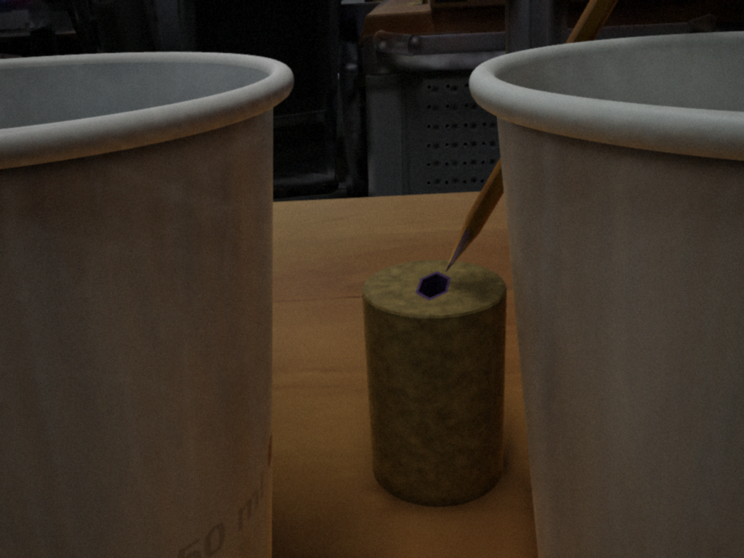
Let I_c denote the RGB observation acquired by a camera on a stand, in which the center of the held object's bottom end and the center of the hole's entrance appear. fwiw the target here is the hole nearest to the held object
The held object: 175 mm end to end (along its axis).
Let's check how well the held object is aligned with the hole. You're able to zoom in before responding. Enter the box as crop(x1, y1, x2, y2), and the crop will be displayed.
crop(360, 140, 550, 330)
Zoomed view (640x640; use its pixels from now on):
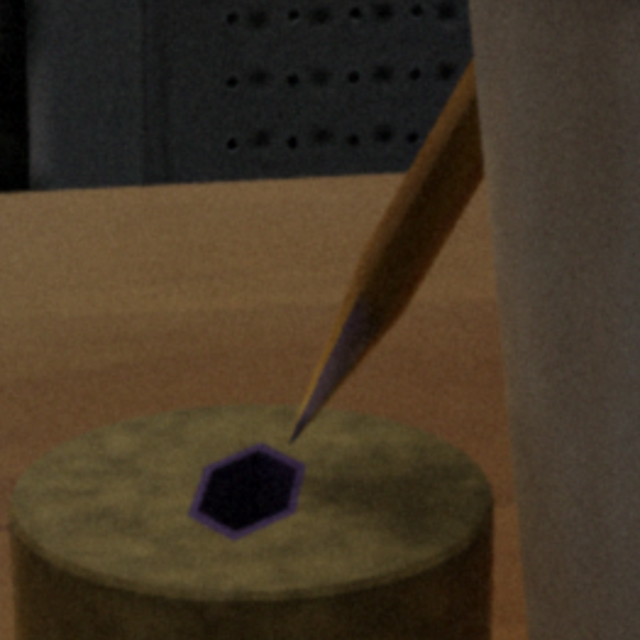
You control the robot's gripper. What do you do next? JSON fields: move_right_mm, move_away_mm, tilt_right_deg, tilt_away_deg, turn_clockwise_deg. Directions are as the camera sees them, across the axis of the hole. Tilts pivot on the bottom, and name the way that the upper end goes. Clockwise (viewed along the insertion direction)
{"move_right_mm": -3.0, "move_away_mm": -0.5, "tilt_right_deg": -25, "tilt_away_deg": 17, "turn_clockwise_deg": 0}
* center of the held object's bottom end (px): [290, 441]
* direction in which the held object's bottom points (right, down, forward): [-0.35, 0.71, 0.62]
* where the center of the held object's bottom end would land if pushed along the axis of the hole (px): [290, 486]
